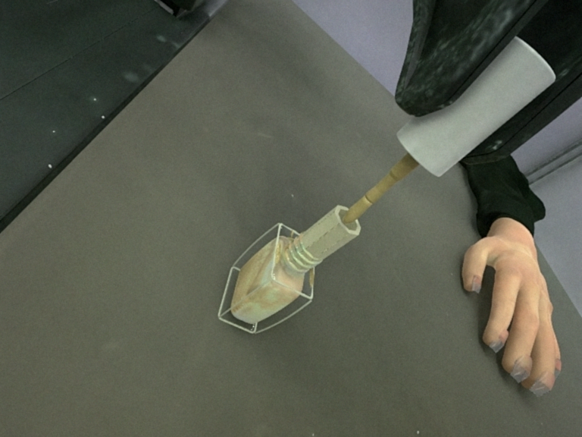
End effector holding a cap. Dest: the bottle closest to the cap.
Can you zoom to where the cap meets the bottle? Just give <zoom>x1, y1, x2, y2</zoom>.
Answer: <zoom>280, 140, 420, 280</zoom>
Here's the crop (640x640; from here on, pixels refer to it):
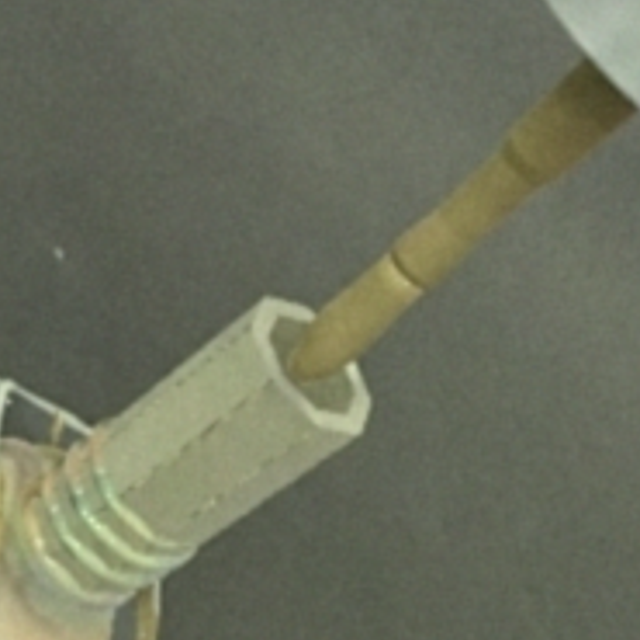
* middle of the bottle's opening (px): (312, 365)
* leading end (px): (297, 371)
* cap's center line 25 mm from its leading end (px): (602, 92)
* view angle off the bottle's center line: 62 deg
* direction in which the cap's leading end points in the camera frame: [-0.58, 0.62, 0.53]
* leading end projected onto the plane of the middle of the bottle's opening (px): (275, 388)
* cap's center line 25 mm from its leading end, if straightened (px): (623, 125)
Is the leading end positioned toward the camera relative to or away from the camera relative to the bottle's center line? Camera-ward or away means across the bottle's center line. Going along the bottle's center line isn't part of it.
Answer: toward
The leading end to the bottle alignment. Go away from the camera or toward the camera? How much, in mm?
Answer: away, 5.9 mm
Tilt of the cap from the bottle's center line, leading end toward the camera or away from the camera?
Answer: toward
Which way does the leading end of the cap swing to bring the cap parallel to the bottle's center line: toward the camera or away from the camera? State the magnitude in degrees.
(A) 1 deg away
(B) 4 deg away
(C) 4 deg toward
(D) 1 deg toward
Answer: B
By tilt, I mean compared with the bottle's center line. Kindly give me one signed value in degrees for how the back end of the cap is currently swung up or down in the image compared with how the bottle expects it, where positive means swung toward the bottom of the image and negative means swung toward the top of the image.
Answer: -5°
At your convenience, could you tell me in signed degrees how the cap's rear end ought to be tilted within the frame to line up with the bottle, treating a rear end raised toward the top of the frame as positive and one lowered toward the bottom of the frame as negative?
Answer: -5°
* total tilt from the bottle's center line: 6 deg
